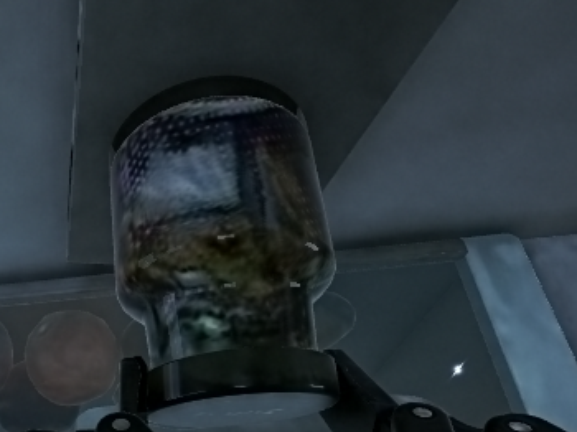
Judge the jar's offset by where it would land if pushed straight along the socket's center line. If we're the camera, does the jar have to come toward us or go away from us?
away from us
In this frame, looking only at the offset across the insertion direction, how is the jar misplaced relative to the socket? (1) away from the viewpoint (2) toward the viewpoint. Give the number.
2
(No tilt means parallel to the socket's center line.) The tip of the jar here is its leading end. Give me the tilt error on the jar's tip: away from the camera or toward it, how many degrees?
Toward the camera, 7°
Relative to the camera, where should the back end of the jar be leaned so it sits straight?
Toward the camera
